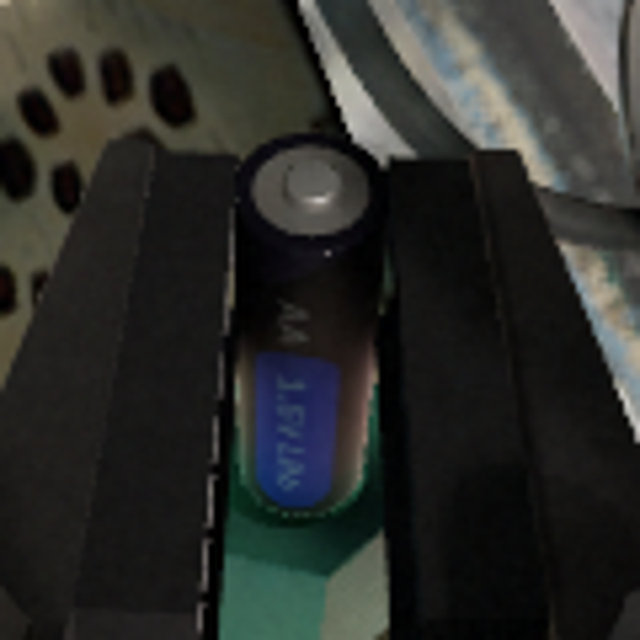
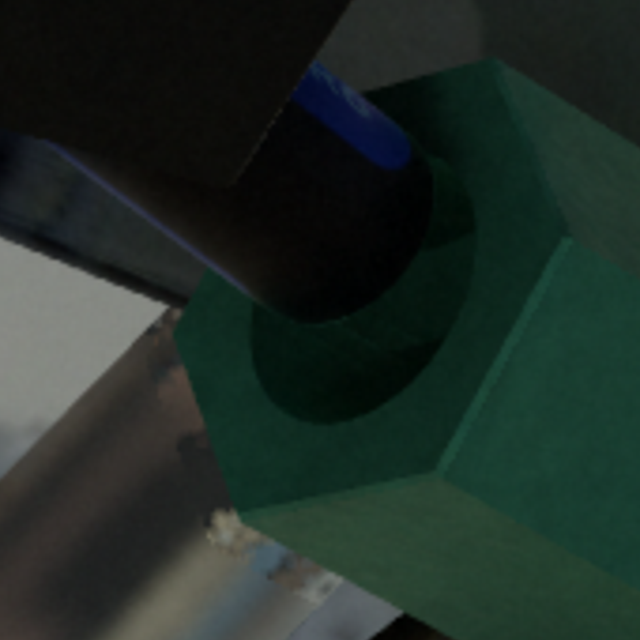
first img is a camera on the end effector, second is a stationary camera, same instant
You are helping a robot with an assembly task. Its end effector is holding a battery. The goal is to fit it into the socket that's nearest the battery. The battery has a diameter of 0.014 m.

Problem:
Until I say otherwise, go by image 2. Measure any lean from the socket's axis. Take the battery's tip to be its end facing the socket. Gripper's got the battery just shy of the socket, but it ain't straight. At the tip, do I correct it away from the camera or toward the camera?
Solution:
Toward

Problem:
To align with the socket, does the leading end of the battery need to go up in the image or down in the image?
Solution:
Down

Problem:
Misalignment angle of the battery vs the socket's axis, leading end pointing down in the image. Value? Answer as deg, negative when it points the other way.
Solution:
5
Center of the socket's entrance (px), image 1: [287, 461]
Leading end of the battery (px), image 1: [301, 465]
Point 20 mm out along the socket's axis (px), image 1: [294, 353]
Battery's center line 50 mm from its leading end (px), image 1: [311, 180]
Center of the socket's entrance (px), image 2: [361, 285]
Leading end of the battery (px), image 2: [347, 229]
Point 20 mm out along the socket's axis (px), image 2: [143, 158]
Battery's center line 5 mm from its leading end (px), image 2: [300, 192]
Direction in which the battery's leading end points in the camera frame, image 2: [0.65, 0.48, 0.59]
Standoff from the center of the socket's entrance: 2.5 mm
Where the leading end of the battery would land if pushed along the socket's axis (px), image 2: [375, 245]
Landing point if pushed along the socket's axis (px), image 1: [300, 477]

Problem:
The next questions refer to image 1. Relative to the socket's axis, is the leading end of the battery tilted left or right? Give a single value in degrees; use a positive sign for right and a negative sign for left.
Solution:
1
